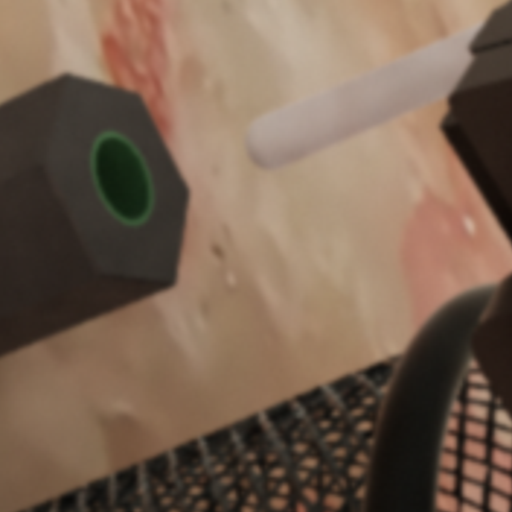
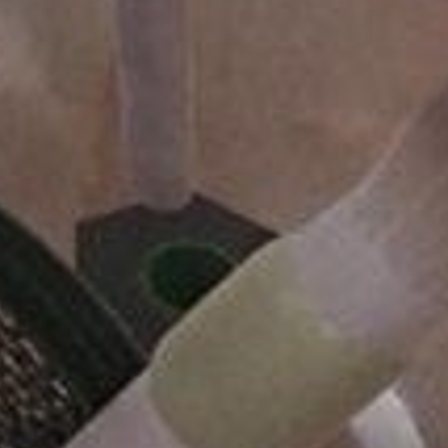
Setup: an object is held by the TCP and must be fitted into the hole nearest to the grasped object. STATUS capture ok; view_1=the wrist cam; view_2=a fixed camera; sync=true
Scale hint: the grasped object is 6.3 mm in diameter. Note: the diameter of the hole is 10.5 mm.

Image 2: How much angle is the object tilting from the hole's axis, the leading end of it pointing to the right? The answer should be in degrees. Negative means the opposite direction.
+0.4
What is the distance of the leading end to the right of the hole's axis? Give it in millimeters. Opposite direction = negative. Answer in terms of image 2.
-3.1
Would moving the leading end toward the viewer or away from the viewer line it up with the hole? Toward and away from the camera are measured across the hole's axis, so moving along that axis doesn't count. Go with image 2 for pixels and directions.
Away
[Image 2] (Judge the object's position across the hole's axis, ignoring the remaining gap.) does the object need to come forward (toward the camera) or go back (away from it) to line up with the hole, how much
back, 2.7 mm
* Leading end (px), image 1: (249, 151)
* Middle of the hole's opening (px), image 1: (122, 178)
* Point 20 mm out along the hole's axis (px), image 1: (255, 119)
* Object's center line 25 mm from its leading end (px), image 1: (432, 73)
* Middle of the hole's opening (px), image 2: (194, 279)
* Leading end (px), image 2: (162, 198)
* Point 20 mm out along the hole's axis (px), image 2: (194, 178)
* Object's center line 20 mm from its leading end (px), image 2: (154, 63)
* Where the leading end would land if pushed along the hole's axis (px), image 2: (166, 294)
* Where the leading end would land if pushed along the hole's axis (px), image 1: (121, 207)
